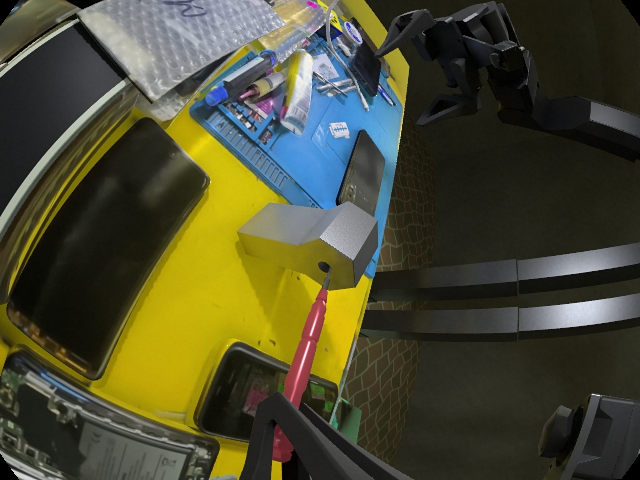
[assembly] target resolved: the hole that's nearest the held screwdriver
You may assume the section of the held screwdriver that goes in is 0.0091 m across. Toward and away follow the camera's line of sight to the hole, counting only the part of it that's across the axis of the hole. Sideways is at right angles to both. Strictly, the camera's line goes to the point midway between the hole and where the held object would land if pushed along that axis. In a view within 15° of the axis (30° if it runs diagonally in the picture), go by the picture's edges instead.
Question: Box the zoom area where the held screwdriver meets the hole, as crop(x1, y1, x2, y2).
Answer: crop(280, 220, 380, 320)
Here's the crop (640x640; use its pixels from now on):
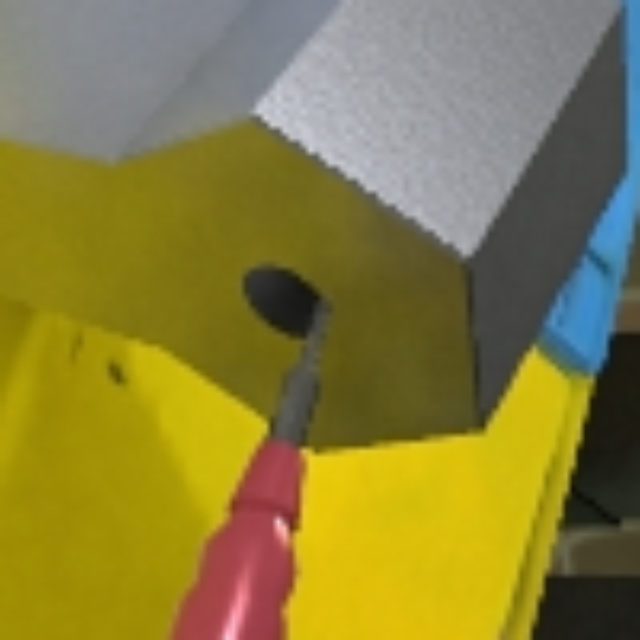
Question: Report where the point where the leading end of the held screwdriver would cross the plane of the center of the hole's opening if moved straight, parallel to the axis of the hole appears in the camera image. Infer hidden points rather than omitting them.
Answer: [338, 279]
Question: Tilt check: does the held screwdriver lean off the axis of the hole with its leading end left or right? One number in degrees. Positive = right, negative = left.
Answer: -14
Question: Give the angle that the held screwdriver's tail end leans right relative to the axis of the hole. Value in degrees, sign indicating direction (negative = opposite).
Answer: 14
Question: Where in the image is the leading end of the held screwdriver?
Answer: [327, 295]
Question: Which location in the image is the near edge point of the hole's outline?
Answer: [302, 277]
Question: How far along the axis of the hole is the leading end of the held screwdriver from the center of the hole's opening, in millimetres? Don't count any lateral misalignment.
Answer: 2.6 mm
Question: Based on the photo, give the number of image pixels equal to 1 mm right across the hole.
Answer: 9.3
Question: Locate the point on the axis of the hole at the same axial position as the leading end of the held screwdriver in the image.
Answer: [274, 318]
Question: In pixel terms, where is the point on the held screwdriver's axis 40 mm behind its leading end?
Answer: [226, 637]
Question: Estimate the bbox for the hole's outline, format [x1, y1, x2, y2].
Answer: [242, 264, 329, 339]
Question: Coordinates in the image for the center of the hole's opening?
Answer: [285, 302]
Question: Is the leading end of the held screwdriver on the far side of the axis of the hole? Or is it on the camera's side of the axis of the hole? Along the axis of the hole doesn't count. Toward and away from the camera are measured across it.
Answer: Camera's side
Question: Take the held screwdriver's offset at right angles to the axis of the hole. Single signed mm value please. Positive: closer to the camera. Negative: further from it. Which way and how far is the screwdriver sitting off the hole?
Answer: 8.6
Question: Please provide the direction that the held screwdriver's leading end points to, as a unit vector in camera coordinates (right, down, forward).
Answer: [0.25, -0.70, 0.67]
